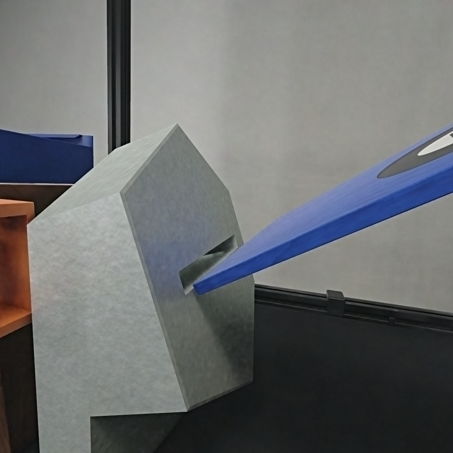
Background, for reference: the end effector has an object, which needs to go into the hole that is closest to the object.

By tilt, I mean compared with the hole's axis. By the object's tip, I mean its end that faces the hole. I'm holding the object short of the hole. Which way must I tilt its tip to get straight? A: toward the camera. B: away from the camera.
A

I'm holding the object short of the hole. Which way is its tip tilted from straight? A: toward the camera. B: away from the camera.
B

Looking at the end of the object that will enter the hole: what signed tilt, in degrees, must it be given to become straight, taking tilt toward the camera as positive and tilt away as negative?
25°

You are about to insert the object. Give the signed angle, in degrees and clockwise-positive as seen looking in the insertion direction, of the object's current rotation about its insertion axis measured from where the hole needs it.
-5°

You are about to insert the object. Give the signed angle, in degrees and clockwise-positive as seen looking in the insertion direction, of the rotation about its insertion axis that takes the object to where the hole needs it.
+5°

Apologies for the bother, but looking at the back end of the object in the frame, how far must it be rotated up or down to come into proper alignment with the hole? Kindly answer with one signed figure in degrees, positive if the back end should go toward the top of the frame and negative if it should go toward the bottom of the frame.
-10°
